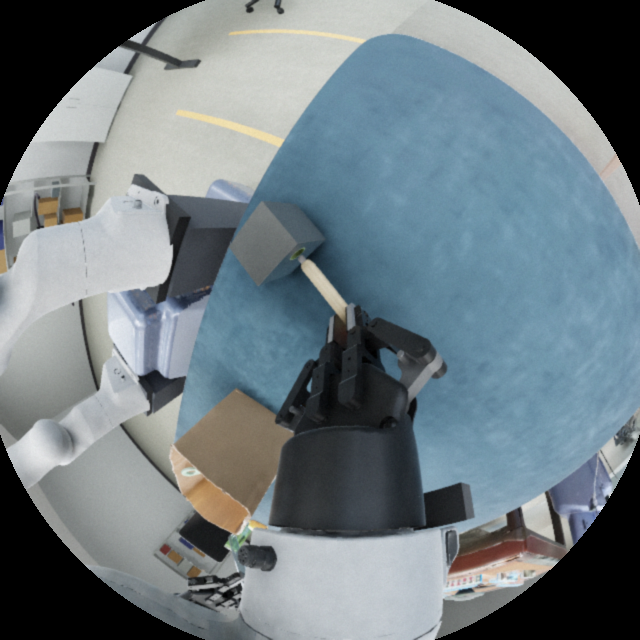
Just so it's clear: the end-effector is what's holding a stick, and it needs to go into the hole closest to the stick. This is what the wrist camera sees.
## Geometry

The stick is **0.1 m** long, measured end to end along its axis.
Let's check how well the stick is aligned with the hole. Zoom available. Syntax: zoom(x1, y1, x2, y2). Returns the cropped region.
zoom(270, 220, 370, 320)
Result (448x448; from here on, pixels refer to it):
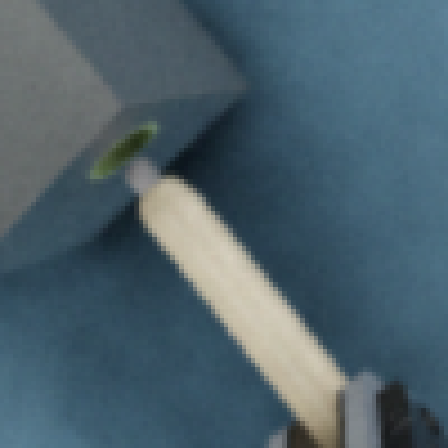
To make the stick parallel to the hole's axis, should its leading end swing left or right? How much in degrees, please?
0 deg
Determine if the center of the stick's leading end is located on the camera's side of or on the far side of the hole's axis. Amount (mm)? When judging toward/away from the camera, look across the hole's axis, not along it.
Hard to tell from this view: somewhere between 5.0 mm to the camera's side and 11.0 mm to the far side. A closer look or another angle would help.
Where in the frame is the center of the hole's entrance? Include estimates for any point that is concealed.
(123,152)
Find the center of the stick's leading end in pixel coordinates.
(133,163)
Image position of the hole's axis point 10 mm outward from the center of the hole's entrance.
(153,189)
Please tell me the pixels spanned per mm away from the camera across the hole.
1.2
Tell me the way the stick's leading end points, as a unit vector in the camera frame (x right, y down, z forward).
[-0.62, -0.78, -0.08]
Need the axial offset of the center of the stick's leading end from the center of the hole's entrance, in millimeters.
2.7 mm
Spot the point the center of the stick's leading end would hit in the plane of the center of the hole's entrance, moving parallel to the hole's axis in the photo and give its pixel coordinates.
(125,153)
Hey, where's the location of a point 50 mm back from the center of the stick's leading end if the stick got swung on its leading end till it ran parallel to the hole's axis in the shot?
(284,354)
